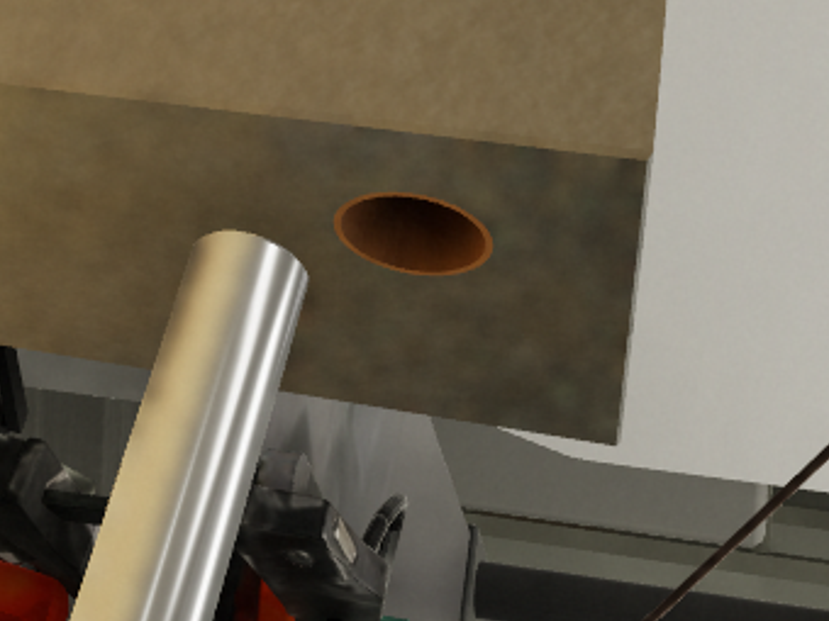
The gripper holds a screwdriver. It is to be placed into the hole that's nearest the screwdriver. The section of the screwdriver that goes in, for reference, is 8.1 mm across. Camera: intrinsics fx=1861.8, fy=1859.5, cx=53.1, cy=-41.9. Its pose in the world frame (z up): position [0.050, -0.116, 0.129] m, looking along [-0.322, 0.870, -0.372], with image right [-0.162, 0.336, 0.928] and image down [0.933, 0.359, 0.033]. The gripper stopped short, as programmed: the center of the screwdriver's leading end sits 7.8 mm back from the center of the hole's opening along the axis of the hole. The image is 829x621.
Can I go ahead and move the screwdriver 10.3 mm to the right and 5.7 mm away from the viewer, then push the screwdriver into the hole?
Not yet. Tilt the screwdriver's tail end 4° to the right, pivoting on its leading end. Then make that move, and slide it straight in.
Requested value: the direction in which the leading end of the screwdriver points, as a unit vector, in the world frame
[-0.94, 0.32, 0.06]
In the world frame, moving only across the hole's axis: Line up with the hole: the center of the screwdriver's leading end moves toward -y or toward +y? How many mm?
7.7 mm +y
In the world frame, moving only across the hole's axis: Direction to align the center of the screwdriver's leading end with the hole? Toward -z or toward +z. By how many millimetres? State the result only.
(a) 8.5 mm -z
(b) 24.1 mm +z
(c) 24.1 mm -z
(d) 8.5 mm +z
d
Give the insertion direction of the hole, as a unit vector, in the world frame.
[-0.95, 0.32, 0.00]
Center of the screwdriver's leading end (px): [252, 259]
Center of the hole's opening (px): [412, 235]
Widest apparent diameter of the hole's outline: 147 px
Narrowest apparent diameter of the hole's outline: 72 px
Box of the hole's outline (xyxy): [340, 196, 485, 271]
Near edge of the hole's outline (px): [422, 198]
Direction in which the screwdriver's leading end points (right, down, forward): [0.32, -0.76, 0.56]
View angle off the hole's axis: 60°
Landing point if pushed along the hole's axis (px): [274, 161]
